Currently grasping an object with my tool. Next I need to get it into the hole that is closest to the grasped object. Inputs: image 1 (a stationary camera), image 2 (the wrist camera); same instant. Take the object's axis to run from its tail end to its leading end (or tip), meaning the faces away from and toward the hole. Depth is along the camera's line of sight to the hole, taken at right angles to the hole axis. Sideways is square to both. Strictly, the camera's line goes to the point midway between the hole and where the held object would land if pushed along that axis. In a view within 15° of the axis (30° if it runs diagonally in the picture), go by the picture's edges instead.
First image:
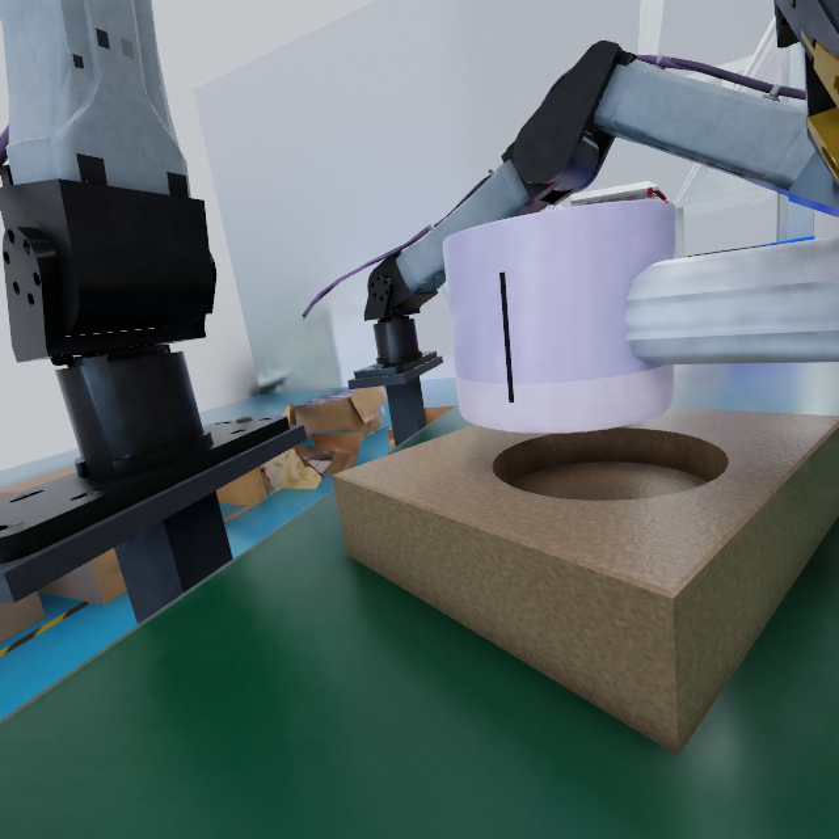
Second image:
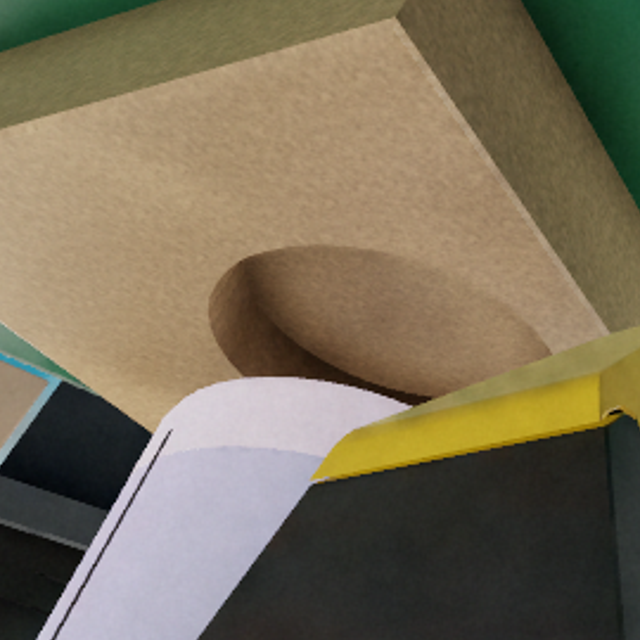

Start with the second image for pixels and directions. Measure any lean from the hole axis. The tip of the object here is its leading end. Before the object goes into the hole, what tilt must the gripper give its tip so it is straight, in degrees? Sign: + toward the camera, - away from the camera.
+2°

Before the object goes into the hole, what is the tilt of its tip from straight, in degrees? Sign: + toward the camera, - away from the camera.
-2°

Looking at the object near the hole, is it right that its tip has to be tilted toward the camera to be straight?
Yes

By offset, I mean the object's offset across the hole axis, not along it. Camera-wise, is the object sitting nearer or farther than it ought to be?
farther

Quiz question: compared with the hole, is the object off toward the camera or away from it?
Away from it

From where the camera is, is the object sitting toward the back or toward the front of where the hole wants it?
back
